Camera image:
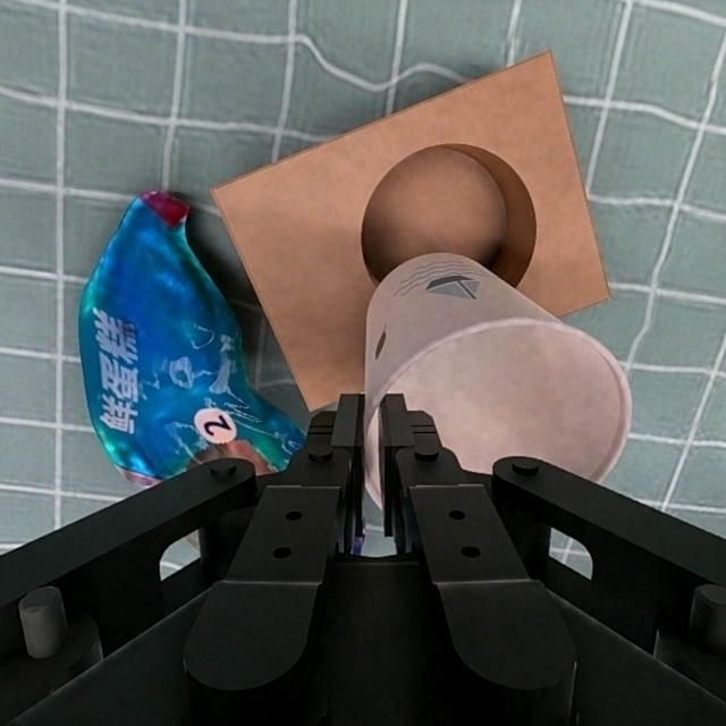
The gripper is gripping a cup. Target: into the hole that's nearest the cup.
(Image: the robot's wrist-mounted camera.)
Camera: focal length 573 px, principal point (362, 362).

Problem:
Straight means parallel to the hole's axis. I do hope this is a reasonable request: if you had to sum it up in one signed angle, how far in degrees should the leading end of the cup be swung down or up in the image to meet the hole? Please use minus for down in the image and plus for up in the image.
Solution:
-11.9°
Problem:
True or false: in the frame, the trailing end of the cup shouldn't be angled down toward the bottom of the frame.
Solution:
True
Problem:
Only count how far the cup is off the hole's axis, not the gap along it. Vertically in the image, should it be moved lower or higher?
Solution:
Higher
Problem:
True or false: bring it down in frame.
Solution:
False
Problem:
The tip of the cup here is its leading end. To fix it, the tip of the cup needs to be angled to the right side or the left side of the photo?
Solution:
It needs to be angled to the right side.
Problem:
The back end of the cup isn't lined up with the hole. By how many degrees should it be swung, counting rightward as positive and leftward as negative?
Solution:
-3.3°
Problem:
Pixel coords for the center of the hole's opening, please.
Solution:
(449, 237)
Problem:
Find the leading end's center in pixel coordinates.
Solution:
(433, 316)
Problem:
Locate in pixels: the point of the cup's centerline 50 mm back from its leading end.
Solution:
(468, 387)
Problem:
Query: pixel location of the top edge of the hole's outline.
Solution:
(453, 143)
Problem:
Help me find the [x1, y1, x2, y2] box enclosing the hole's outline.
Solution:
[361, 144, 536, 323]
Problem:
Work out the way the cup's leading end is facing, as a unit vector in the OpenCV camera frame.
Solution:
[-0.11, -0.50, 0.86]
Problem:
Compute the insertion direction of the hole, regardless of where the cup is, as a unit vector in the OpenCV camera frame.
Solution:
[-0.05, -0.32, 0.95]
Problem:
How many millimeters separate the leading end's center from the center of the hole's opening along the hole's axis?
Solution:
Unclear when looking along the axis: probably 0 to 12 mm. A side view would help.
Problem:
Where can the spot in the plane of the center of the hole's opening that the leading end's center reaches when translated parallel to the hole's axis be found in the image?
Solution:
(430, 312)
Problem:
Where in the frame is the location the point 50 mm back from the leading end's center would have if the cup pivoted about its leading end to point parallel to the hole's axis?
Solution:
(462, 356)
